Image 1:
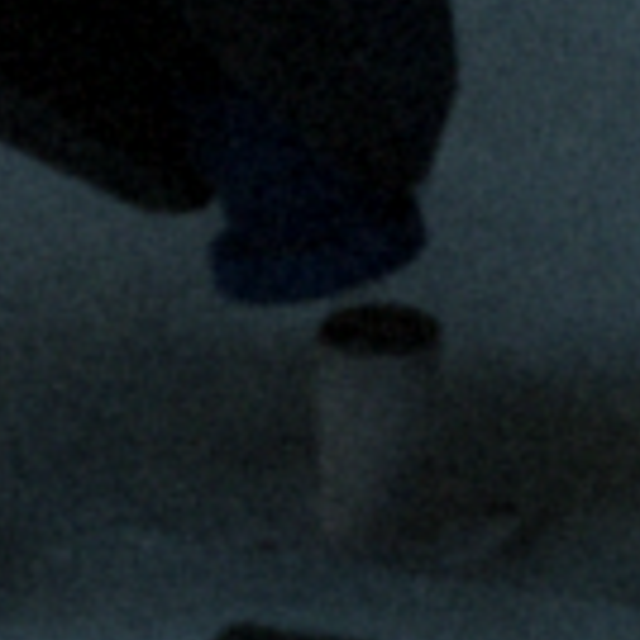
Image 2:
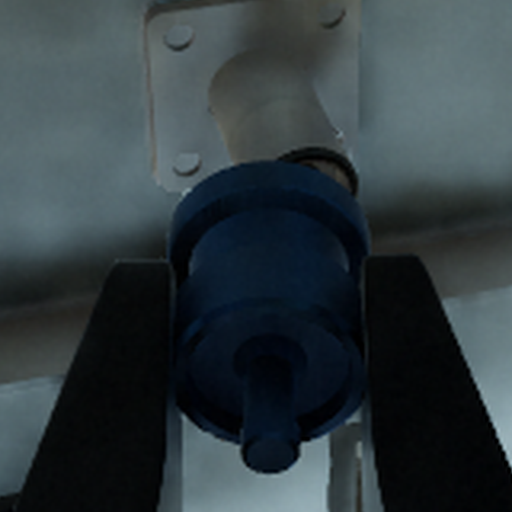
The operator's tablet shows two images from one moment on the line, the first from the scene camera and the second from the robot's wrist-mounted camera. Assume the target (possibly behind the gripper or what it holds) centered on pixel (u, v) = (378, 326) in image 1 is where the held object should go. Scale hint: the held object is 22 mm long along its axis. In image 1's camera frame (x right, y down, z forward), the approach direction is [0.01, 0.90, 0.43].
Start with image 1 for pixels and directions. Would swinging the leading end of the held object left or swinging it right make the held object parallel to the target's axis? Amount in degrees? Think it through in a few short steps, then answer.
Leading end at (323, 269)
10 mm back along its center line: (288, 131)
If it were straight, that would be at (320, 132)
The difference has a component of 32.7 px left
At about 14.82 px/mm, that's 32.7 / 14.82 = 2.2 mm
Its tail end leans asin(2.2 / 10) = 13° that way, so its leading end points right
Final answer: left, 13 deg
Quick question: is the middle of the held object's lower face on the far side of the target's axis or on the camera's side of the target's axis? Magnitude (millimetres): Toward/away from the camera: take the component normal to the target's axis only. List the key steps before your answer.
Image 1: leading end at (323, 269), target at (378, 326)
Image 2: leading end at (269, 238), target at (306, 197)
Let g be the gap along the axis, d the offset away from image 1's camera, and s the offset to the right in image 1
s ≈ -3.7 mm
In image 1 it looks 3.9 mm out along the axis: 0.93 g + 0.38 d = 3.9
In image 2 it looks 1.6 mm out along the axis: 0.64 g - 0.77 d - 0.08 s = 1.6
Solving: g = 3.6 mm, d = 1.3 mm
Final answer: far side, 1.3 mm
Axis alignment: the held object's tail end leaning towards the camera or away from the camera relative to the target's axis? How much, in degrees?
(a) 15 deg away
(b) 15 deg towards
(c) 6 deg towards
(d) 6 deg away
d
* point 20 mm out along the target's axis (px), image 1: (373, 52)
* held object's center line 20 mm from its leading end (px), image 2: (270, 430)
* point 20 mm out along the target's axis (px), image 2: (386, 370)
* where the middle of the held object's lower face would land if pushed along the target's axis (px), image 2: (256, 208)
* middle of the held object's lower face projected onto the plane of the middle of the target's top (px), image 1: (324, 319)
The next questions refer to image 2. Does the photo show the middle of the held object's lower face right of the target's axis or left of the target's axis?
left
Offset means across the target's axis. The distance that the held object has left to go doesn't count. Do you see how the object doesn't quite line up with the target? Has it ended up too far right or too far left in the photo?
It's ended up too far left.
